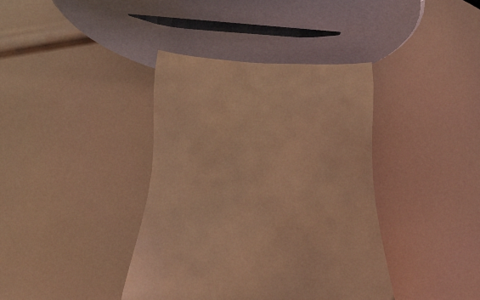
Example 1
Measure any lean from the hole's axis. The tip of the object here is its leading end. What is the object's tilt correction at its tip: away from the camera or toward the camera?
The tip needs 8° toward the camera.

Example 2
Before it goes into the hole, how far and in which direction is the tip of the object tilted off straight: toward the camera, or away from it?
8° away from the camera

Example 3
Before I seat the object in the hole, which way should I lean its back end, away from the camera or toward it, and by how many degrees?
Away from the camera, by 8 degrees.

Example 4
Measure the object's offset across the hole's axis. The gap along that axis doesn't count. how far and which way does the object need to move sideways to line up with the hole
9 mm left

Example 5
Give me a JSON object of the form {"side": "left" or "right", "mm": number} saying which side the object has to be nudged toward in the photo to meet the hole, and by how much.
{"side": "left", "mm": 9}

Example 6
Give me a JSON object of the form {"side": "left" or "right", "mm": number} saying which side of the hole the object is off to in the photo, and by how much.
{"side": "right", "mm": 9}
